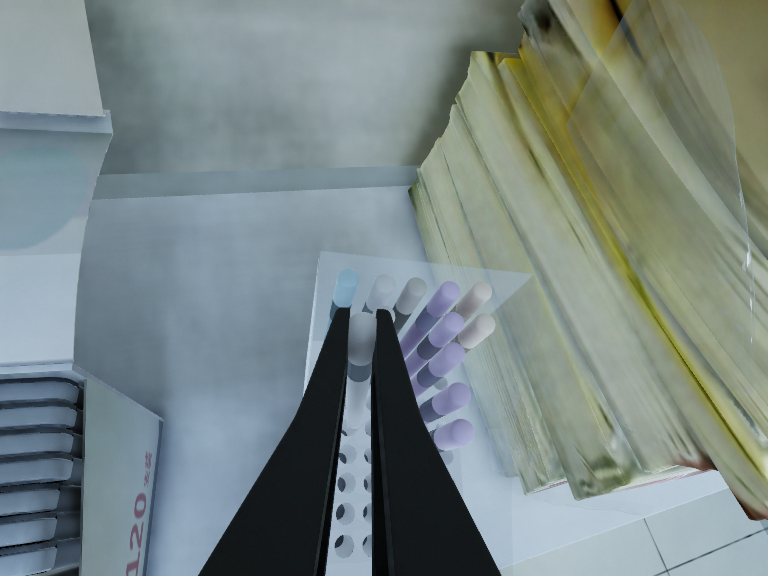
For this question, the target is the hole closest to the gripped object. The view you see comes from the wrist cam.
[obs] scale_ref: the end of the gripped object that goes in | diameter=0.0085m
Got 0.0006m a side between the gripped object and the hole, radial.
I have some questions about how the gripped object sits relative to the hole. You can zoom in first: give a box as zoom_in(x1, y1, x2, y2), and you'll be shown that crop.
zoom_in(300, 380, 400, 480)
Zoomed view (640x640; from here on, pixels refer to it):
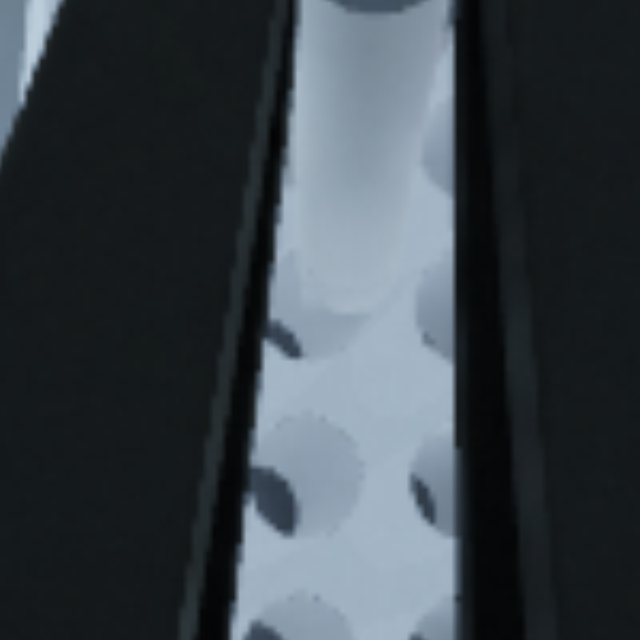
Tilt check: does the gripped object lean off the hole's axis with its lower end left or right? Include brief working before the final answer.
Lower end at (348, 264)
50 mm back along its center line: (359, 135)
If it were straight, that would be at (449, 143)
The difference has a component of 89.3 px left
At about 14.42 px/mm, that's 89.3 / 14.42 = 6.2 mm
Its tail end leans asin(6.2 / 50) = 7° that way, so its lower end points right
So: Right
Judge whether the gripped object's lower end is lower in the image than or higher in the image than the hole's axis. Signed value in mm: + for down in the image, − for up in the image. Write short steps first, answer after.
Lower end at (348, 264), hole at (312, 302)
Gap along the axis ≈ 2.0 mm
Pushed straight in, it lands at (344, 267)
Its miss has a component of 35.5 px up in the image
Scale that way ≈ 12.15 px/mm
Offset = 35.5 / 12.15 = 2.9 mm
So: -2.9
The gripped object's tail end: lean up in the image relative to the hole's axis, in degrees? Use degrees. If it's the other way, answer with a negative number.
0
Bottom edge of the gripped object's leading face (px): (346, 316)
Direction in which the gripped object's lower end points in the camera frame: [-0.08, 0.47, 0.88]
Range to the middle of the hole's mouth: 23.2 cm
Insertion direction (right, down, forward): [-0.20, 0.46, 0.87]
